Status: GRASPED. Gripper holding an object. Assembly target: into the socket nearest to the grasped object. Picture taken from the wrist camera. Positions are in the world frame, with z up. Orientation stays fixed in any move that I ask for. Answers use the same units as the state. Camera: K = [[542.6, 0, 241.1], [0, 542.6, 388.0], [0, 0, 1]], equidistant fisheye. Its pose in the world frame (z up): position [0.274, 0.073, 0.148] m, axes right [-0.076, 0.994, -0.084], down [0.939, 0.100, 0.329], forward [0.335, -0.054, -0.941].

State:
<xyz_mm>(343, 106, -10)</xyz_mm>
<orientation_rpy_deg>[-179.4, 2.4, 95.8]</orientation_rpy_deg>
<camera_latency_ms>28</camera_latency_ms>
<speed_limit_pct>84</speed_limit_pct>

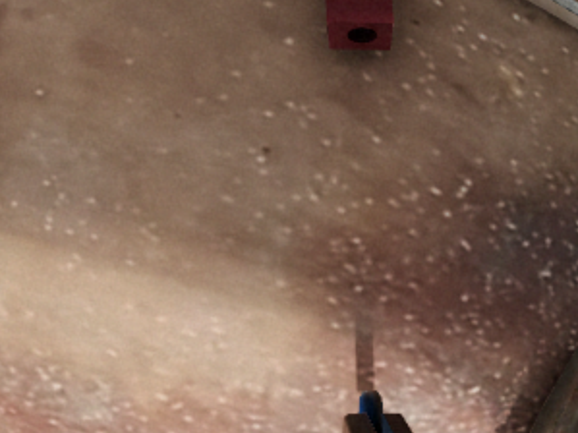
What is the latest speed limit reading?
84%
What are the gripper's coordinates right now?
(343, 106, -10)
